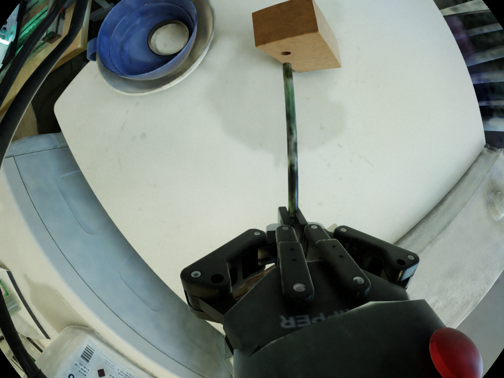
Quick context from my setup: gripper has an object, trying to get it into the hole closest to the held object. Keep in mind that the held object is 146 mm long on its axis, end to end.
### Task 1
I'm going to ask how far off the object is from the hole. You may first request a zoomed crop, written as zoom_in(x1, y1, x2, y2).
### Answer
zoom_in(230, 20, 330, 120)
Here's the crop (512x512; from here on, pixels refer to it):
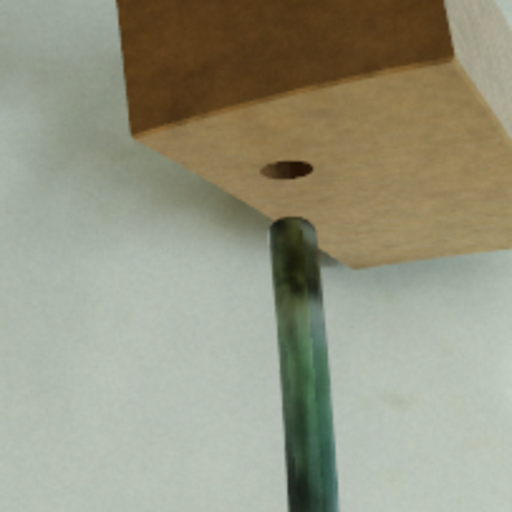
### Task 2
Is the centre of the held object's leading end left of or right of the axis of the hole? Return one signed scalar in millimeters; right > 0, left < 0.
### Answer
-0.4
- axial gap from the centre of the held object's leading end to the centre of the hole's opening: 10.0 mm
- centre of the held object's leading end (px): (291, 225)
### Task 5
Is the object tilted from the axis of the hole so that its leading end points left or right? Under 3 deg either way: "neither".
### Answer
neither
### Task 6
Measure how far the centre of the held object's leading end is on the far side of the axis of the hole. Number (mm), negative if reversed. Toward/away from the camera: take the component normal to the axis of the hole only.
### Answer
1.8
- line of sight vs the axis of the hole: 68 deg
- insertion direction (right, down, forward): [-0.08, -0.96, -0.26]
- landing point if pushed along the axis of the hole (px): (285, 174)
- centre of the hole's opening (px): (286, 170)
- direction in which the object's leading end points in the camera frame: [-0.02, -1.00, -0.06]
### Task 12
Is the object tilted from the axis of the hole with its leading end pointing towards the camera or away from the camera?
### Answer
away
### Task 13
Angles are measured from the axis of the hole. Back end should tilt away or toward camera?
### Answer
away
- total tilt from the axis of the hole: 12 deg
